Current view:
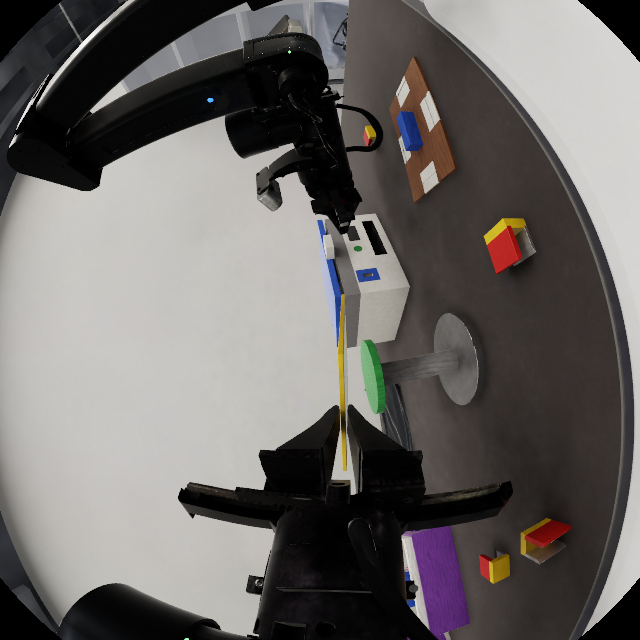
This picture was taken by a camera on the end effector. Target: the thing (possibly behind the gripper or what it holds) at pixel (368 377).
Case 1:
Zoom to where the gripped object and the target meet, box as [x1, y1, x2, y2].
[200, 220, 490, 510]
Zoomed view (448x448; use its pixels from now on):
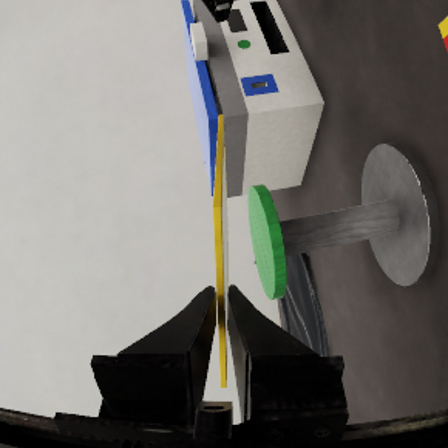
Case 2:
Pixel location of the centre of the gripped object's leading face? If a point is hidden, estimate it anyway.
[226, 234]
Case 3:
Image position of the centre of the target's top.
[260, 243]
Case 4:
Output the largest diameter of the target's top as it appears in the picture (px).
115 px
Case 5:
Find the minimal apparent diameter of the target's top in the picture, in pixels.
19 px
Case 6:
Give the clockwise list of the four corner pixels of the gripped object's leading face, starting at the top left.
[223, 114], [228, 247], [226, 388], [221, 207]
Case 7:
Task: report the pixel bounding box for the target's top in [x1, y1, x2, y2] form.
[247, 187, 274, 300]
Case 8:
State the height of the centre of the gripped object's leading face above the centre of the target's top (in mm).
21.5 mm
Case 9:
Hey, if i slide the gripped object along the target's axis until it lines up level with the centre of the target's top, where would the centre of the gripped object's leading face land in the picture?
[262, 227]
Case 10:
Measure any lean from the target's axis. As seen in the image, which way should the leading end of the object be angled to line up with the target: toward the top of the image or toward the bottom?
top
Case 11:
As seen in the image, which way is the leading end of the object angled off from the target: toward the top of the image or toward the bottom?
bottom
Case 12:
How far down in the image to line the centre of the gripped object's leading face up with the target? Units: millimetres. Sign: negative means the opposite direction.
9.0
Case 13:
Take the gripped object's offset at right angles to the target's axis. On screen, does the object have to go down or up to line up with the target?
Down
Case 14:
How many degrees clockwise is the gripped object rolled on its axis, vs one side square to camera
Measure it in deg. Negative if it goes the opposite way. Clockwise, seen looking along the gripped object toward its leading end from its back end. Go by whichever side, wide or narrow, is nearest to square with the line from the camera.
30
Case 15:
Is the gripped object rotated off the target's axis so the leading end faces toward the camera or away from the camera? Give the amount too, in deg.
toward, 6°
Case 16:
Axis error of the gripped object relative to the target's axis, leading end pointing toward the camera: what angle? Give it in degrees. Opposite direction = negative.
6
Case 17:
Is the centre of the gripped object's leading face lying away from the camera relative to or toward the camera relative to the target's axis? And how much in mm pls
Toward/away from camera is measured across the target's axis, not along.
Can't tell exactly from this view: somewhere between 24.0 mm toward and 1.0 mm away. A closer look or another angle would help.
